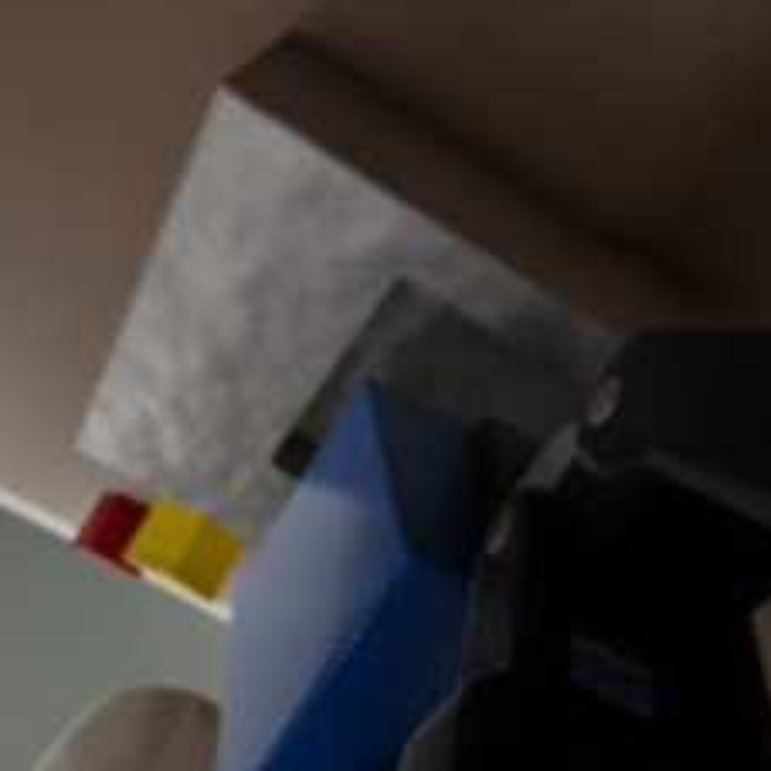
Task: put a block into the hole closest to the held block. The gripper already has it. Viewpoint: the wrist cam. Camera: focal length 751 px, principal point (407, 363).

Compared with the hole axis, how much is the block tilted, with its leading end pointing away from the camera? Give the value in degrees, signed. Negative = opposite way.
16
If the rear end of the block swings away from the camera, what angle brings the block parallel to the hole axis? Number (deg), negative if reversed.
16
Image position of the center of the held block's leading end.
(416, 538)
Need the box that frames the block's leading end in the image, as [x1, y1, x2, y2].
[231, 370, 597, 676]
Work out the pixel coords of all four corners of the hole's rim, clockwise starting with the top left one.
(399, 272), (662, 435), (487, 583), (267, 463)
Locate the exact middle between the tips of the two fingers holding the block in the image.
(448, 572)
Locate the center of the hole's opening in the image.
(449, 450)
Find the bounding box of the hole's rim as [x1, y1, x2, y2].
[267, 272, 662, 583]
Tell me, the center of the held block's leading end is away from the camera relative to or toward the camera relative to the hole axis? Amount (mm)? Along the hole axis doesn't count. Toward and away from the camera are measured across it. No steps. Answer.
Away, 11 mm
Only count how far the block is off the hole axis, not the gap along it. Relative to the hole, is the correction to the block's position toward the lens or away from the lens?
Toward the lens
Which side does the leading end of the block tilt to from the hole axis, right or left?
Left
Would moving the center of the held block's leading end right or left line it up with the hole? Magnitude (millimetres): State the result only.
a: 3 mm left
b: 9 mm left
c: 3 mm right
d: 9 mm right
c
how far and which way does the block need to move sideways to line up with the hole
3 mm right
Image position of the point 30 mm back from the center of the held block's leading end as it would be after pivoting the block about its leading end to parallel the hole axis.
(382, 691)
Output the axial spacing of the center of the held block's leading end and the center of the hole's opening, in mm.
13 mm
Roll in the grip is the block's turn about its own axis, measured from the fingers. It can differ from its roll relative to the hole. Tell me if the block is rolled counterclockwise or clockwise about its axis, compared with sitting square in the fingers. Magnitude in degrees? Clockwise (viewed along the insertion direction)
Clockwise, 1°
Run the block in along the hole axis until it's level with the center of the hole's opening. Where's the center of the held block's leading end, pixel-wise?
(427, 488)
